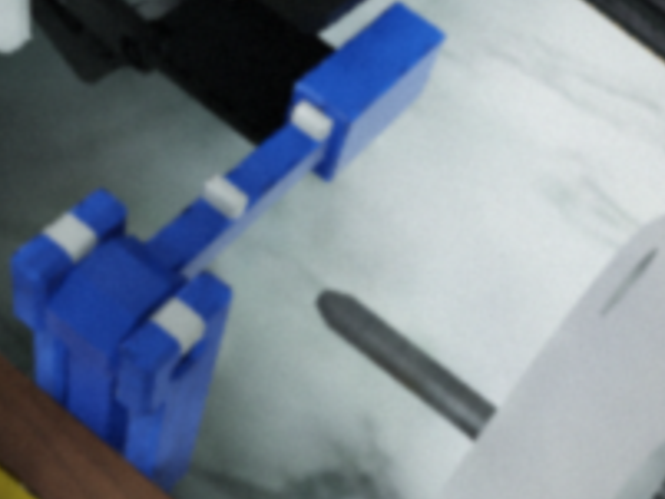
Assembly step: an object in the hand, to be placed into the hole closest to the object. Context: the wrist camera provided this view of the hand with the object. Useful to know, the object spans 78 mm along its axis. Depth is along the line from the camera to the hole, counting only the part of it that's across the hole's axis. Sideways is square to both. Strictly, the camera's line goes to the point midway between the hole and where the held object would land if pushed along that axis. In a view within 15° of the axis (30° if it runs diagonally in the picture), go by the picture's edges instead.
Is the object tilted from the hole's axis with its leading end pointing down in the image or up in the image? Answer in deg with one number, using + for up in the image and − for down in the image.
0
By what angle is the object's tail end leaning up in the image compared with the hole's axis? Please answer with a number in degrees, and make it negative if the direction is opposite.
0
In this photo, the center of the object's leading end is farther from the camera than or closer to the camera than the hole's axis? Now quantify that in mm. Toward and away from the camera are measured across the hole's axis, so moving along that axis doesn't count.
Hard to tell from this view: somewhere between 17.0 mm closer and 6.0 mm closer. I'd look again from closer, or from another side.
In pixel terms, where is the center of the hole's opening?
(188, 359)
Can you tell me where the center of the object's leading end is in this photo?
(319, 295)
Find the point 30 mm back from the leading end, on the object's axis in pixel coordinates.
(471, 413)
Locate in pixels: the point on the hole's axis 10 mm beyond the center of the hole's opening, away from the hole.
(234, 397)
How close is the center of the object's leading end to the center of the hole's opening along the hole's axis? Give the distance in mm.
12.2 mm
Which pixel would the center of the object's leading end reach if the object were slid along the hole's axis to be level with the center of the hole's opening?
(260, 249)
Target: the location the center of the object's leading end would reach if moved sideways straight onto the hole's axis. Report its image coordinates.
(245, 406)
